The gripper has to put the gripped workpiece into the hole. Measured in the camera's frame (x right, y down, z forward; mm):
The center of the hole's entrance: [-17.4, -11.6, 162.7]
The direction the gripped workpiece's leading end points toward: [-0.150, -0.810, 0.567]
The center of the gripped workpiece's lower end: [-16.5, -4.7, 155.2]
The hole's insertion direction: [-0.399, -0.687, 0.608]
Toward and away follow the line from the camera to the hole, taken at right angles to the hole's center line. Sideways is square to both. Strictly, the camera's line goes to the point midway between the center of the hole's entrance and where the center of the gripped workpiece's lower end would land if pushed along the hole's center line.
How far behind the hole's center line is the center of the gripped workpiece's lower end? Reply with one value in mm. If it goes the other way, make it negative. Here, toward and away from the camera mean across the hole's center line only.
-2

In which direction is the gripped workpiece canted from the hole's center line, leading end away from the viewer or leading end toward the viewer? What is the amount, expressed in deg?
3 degrees toward

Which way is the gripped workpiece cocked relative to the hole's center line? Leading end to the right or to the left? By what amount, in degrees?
16 degrees right

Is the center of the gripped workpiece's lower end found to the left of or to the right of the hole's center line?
Left
